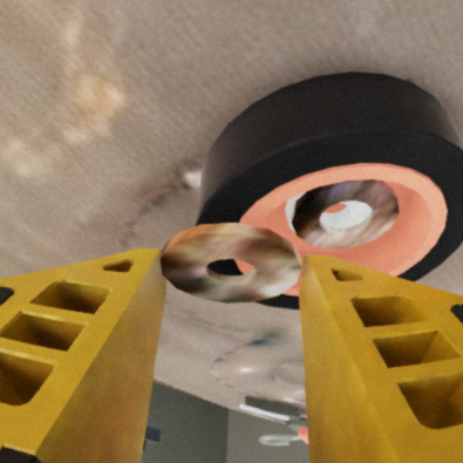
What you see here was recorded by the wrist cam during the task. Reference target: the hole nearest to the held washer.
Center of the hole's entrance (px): (340, 244)
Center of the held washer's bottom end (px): (230, 263)
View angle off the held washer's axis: 58°
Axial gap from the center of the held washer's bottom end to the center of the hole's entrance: 8 mm
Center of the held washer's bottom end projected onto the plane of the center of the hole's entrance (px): (232, 234)
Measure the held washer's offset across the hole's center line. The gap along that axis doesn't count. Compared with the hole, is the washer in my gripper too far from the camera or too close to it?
It's too close to the camera.
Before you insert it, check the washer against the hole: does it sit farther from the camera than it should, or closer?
Closer
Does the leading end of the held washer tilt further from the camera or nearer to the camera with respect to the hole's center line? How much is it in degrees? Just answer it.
1° nearer
